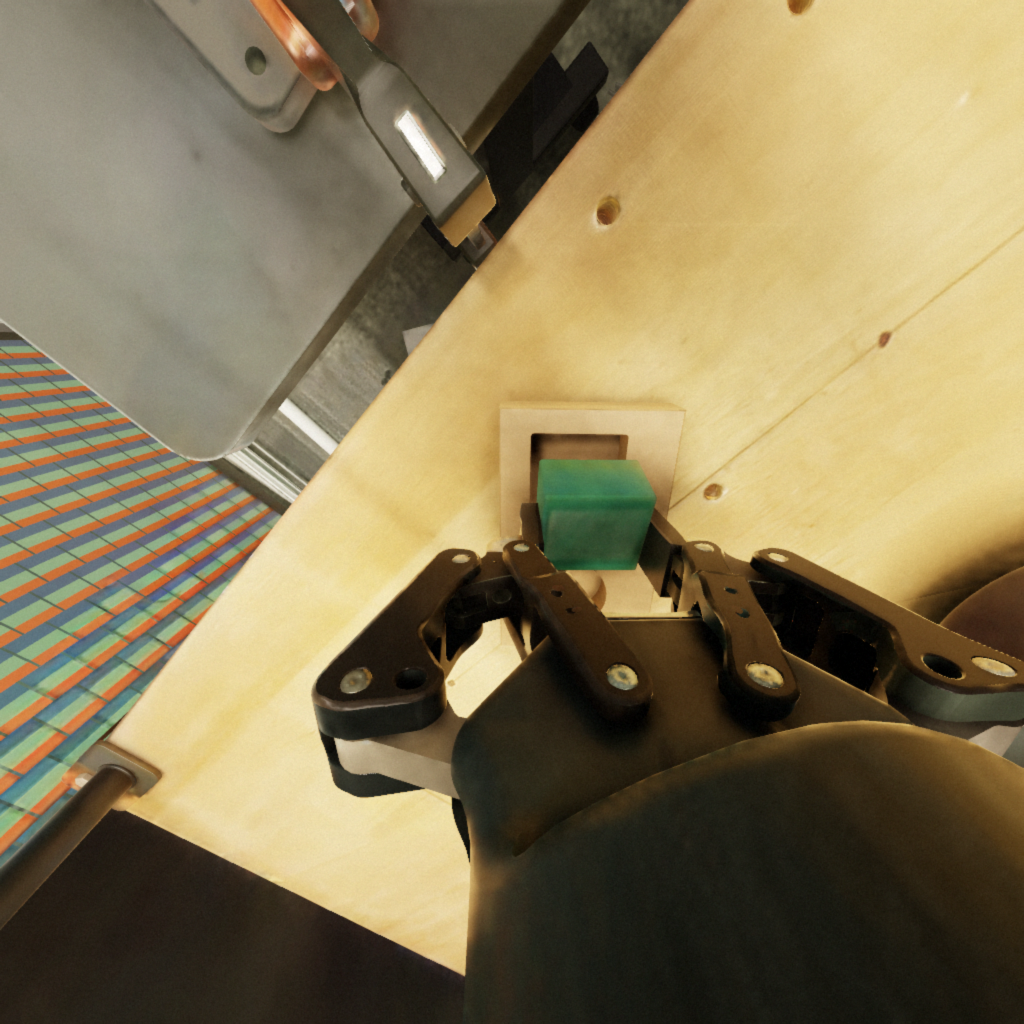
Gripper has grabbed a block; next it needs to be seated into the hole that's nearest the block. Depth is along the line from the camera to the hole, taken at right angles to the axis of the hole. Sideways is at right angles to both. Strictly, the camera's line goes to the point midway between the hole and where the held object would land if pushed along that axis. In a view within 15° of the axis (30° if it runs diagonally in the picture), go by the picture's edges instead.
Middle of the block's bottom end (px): (582, 496)
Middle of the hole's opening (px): (576, 477)
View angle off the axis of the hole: 19.9°
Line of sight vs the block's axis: 37.4°
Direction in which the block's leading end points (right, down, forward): [-0.02, -0.62, 0.79]
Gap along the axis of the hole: 11 mm
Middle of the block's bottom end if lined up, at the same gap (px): (579, 486)
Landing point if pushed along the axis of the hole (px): (579, 487)
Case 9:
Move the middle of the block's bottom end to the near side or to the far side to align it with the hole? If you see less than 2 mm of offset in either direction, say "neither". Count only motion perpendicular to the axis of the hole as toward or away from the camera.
Near side
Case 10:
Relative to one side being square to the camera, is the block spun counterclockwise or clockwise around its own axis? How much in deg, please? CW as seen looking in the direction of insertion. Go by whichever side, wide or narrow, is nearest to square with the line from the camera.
Clockwise, 20.0°
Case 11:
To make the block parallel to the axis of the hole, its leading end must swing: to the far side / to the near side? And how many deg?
Far side, 14.7°
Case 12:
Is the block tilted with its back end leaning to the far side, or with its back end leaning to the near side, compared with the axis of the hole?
Far side
